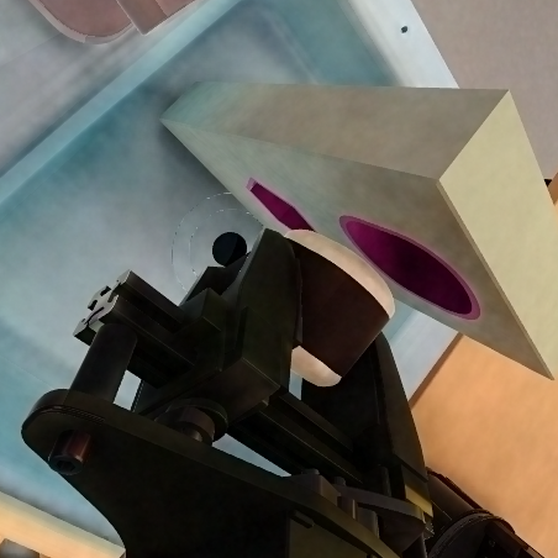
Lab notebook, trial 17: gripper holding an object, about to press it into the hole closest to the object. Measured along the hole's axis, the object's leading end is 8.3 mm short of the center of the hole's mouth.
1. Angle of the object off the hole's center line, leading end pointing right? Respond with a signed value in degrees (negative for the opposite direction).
-1
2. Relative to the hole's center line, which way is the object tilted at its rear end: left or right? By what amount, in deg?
right, 1°
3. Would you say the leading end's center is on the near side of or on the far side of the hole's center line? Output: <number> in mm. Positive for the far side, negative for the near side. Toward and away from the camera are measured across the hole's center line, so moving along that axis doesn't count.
1.2
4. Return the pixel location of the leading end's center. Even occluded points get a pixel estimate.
(349, 260)
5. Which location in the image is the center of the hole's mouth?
(407, 268)
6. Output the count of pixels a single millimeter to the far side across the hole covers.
0.9
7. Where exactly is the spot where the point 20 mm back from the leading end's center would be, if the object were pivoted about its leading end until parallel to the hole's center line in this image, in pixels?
(305, 315)
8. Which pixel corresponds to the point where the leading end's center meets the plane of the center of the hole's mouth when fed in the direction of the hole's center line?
(367, 238)
